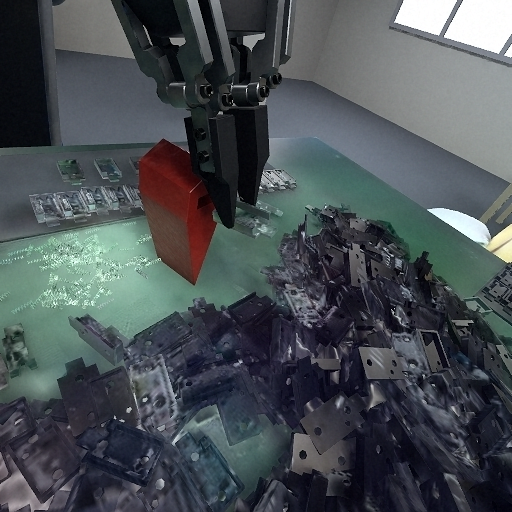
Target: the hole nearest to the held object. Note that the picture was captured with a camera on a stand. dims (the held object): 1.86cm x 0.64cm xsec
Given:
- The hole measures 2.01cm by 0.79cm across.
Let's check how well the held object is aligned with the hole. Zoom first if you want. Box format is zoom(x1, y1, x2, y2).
zoom(180, 140, 320, 280)
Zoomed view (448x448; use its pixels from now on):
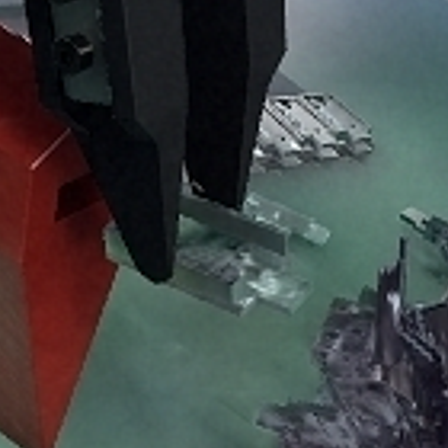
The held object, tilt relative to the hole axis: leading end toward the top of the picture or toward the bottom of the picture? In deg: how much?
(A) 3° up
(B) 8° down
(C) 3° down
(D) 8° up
B
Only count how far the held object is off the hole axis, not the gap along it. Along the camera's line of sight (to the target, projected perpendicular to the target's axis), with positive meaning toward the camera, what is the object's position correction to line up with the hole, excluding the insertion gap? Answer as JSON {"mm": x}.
{"mm": 3.6}
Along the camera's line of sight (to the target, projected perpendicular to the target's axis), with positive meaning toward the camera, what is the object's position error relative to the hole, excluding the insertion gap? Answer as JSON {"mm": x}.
{"mm": -3.6}
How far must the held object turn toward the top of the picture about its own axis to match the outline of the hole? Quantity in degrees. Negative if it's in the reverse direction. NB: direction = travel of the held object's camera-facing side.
10
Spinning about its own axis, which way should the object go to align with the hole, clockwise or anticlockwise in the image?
It should go clockwise.
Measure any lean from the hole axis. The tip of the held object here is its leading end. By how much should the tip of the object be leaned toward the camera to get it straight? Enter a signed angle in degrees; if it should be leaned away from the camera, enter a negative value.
6°
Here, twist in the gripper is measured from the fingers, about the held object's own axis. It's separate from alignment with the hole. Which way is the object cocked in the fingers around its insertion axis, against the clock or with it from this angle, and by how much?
Against the clock, 7°
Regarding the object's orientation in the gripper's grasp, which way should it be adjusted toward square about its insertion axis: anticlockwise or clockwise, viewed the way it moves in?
Clockwise
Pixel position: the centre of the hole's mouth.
(93, 188)
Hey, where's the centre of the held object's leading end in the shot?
(133, 219)
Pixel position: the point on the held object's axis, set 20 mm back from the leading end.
(219, 254)
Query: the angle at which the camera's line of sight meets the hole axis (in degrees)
59
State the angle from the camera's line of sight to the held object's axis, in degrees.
57
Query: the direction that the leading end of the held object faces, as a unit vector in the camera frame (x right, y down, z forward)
[-0.83, -0.39, 0.40]
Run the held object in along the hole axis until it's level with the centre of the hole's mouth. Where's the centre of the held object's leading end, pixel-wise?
(98, 197)
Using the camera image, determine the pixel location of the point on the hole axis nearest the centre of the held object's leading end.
(128, 210)
